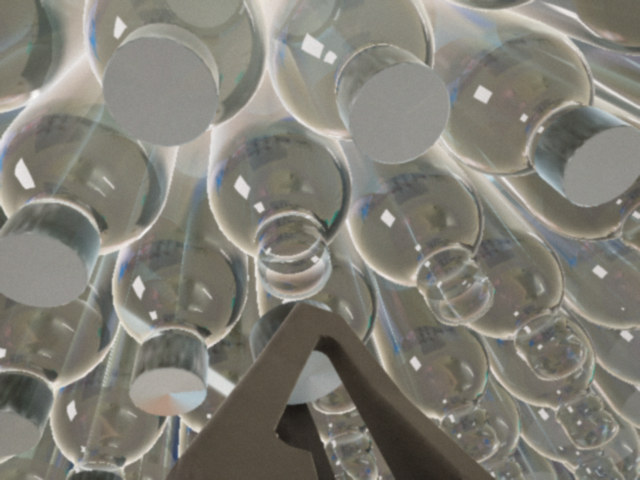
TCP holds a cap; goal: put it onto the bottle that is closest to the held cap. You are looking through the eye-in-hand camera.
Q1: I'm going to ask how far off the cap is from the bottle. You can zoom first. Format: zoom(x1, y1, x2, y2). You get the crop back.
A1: zoom(190, 170, 430, 410)
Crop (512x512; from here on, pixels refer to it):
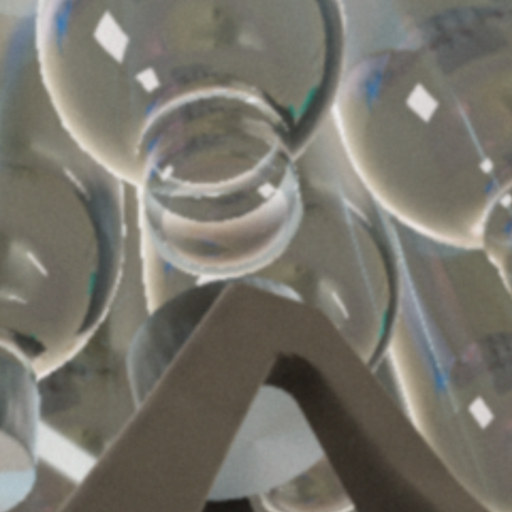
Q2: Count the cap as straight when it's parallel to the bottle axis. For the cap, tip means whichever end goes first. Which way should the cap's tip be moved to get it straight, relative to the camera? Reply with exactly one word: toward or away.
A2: away
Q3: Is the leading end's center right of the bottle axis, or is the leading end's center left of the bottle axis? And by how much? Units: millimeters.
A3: Left, 4 mm
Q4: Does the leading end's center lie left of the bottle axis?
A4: Yes
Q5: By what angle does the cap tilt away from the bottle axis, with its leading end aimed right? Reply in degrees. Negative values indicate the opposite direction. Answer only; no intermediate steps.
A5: -8
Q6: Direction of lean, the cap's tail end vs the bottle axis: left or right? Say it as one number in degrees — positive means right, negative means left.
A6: 8
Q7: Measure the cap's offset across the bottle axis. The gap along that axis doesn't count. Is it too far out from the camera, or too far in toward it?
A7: Too far out from the camera, 9 mm.
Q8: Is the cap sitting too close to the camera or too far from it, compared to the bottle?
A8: Too far
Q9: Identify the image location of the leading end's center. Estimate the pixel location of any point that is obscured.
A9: (220, 345)
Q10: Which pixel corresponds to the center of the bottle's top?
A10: (225, 219)
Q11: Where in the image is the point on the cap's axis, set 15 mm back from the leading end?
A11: (248, 427)
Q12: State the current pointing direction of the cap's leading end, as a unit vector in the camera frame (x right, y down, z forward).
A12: [-0.30, -0.60, 0.74]
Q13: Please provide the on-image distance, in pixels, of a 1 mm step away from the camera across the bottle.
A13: 5.0
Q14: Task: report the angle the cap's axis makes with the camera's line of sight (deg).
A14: 51°
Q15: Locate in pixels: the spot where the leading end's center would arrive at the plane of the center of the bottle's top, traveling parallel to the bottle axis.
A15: (208, 268)
